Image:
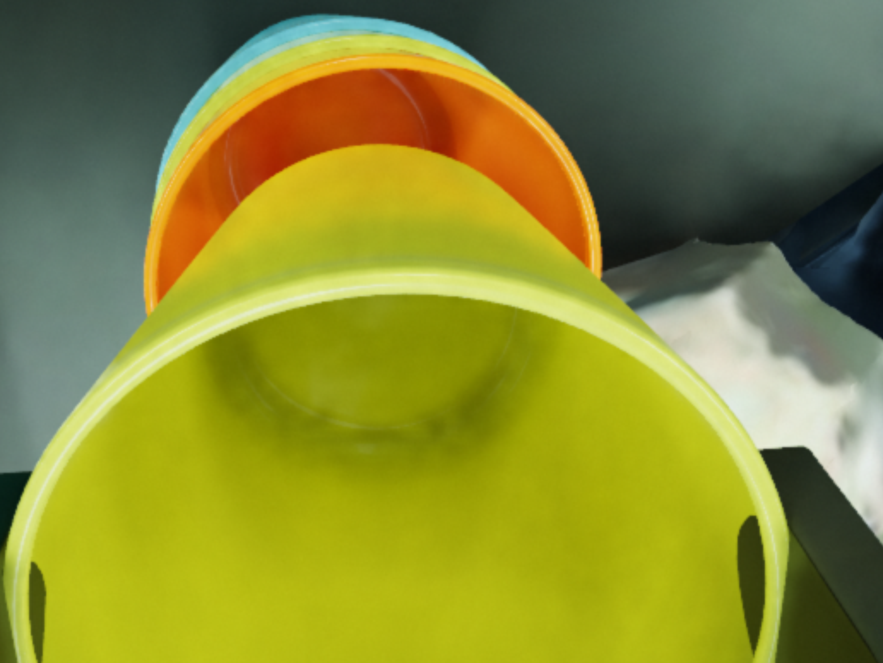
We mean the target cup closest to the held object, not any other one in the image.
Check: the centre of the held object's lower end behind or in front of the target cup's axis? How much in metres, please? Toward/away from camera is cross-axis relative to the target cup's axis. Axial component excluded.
behind, 0.0001 m
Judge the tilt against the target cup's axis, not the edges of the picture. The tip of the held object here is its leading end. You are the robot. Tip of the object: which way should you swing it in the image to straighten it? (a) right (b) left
b
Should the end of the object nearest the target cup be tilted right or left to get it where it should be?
left
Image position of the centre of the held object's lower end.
[376, 306]
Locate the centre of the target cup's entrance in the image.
[378, 287]
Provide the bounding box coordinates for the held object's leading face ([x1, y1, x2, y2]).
[216, 151, 534, 445]
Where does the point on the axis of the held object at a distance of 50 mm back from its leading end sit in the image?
[387, 464]
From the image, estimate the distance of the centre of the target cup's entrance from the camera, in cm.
19.9 cm
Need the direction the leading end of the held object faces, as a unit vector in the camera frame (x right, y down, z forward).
[-0.02, -0.41, 0.91]
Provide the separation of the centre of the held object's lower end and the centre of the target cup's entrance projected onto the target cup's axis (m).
0.0072 m
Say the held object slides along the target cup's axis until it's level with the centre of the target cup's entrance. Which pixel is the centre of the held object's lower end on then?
[371, 290]
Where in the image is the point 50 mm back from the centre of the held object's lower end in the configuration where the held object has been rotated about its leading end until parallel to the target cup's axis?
[428, 454]
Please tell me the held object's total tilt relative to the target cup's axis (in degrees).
6°
